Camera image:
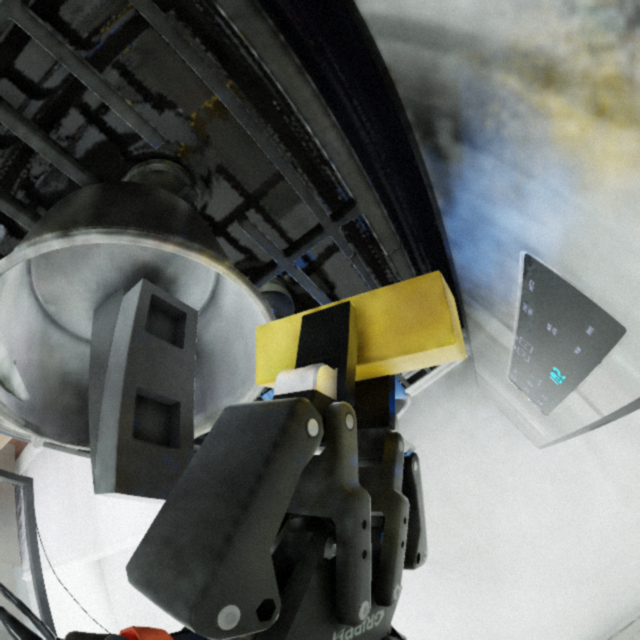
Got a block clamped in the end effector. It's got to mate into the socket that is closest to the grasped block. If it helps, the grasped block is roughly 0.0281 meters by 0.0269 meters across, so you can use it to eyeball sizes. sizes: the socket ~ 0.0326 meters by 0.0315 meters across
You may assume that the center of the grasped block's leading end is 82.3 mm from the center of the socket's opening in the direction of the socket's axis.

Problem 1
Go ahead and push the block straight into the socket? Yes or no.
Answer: No. Tilt the block's rear end 10° up in the image and 7° away from the camera, pivoting on its leading end. Turn it 8° clockwise, as seen from its rear end. Shift the block 2.6 mm down in the image and 13.5 mm toward the camera. Then slide it straight in.

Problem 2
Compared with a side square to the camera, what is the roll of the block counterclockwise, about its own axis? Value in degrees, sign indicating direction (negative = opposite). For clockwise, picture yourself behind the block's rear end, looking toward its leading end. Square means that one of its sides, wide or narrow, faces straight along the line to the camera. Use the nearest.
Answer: -19

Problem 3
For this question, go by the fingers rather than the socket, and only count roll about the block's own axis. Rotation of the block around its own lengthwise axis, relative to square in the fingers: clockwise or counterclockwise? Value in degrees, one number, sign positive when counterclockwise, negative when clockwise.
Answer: 13
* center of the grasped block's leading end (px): (274,360)
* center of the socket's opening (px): (157,418)
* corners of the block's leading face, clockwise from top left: (254,325), (292,340), (293,392), (254,385)
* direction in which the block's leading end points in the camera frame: [-0.85, 0.24, 0.48]
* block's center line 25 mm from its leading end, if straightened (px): (319,340)
